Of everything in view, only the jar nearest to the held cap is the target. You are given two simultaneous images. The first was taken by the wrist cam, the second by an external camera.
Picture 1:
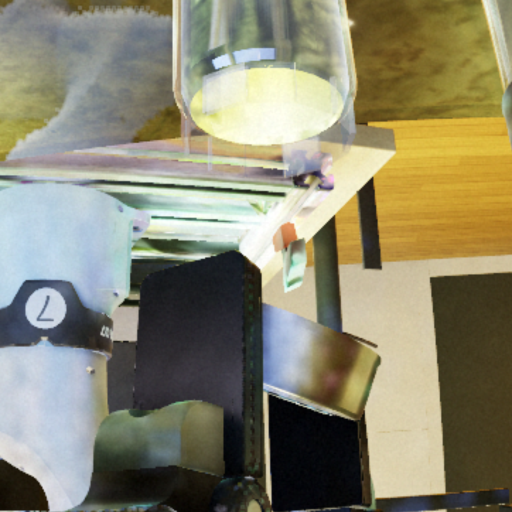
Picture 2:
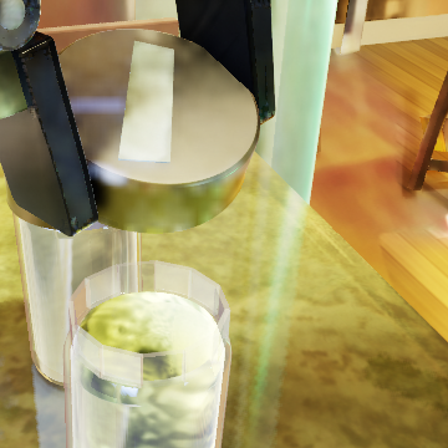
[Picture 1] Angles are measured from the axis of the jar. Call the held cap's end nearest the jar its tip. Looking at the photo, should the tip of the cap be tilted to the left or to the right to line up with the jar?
To the left.

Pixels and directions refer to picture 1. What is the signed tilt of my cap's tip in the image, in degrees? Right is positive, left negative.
22°

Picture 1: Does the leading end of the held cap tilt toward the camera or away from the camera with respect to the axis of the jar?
toward

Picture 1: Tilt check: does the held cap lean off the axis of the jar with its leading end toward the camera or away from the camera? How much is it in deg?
toward, 4°

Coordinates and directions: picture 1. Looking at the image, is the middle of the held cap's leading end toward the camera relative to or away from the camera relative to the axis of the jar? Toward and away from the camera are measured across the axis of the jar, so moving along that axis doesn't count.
toward

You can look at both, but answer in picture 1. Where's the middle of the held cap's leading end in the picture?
(275, 323)

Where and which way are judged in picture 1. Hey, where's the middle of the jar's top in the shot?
(268, 143)

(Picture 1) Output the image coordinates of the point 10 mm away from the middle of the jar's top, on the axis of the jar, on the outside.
(269, 183)

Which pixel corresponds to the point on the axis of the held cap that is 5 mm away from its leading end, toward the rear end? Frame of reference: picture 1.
(266, 347)

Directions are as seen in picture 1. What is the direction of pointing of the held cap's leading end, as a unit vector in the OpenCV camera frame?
[0.34, -0.93, 0.15]

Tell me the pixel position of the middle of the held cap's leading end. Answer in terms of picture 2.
(141, 148)

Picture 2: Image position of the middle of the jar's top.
(148, 304)

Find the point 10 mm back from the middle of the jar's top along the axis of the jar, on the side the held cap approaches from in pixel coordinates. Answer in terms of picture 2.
(149, 271)

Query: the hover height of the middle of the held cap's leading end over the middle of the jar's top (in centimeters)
4.2 cm

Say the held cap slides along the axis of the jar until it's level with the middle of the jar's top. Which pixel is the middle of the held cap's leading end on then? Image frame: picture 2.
(141, 305)

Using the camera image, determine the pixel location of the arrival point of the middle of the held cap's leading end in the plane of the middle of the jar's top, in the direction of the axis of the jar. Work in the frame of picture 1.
(268, 139)
